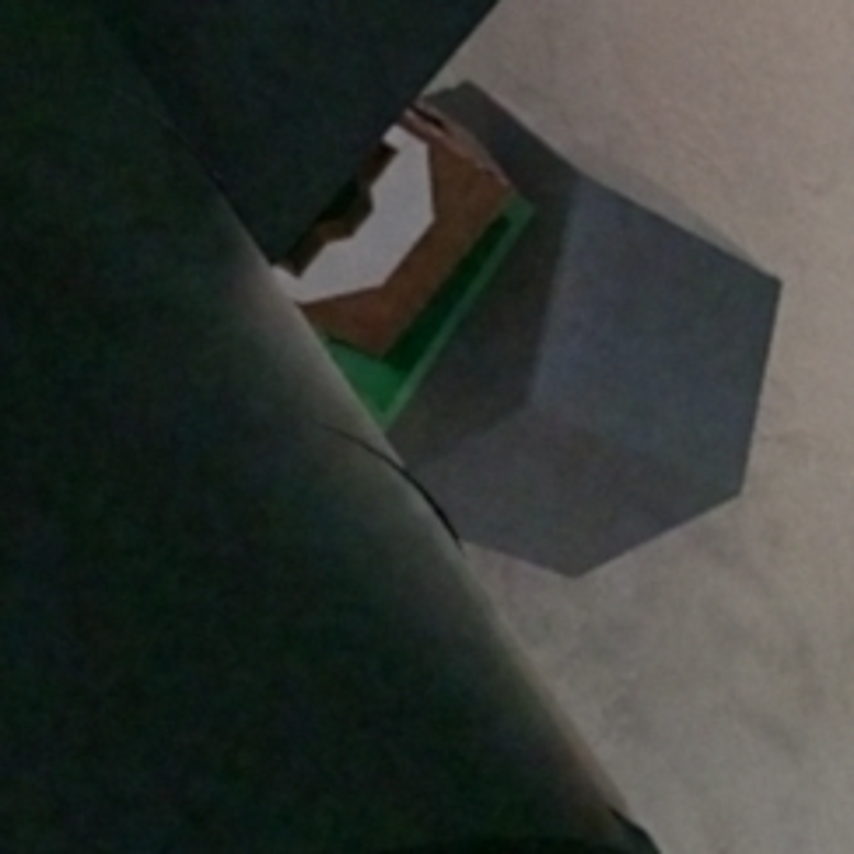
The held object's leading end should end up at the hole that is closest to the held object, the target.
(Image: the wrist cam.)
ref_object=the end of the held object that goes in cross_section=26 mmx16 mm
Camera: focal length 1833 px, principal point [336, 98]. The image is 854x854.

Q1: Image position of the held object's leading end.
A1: [427, 245]
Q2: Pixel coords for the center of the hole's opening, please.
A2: [412, 282]
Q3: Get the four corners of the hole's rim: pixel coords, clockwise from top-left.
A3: [441, 156], [512, 222], [383, 414], [321, 337]
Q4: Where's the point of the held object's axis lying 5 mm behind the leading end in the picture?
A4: [396, 226]
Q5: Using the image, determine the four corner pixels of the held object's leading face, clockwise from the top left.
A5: [472, 133], [518, 190], [379, 363], [342, 296]
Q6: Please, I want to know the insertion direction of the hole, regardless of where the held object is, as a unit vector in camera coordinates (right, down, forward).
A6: [0.73, 0.38, 0.57]
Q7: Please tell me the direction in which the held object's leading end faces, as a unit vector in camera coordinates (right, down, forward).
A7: [0.75, 0.49, 0.44]
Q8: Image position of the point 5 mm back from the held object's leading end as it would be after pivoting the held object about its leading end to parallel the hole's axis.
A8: [397, 231]
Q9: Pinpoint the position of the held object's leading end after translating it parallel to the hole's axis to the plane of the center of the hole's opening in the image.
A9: [450, 256]
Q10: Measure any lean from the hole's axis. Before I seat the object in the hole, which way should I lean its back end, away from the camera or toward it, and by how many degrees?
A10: Toward the camera, by 8 degrees.
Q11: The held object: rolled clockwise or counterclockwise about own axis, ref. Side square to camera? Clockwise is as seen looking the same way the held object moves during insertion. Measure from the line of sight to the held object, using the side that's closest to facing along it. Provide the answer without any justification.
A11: clockwise
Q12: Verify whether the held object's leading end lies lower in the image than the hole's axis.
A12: no
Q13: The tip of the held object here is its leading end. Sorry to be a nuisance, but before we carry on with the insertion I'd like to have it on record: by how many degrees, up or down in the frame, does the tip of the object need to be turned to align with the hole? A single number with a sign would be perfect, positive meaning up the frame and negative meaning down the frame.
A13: +6°
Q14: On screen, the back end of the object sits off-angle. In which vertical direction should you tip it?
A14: Down
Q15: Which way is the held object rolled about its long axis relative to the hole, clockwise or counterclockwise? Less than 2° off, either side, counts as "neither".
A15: clockwise
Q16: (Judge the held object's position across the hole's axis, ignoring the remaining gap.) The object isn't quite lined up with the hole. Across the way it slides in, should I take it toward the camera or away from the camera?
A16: away
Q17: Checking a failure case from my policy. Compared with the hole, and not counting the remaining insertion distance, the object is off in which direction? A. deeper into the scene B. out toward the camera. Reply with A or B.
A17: B
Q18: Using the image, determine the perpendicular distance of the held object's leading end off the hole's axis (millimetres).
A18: 6
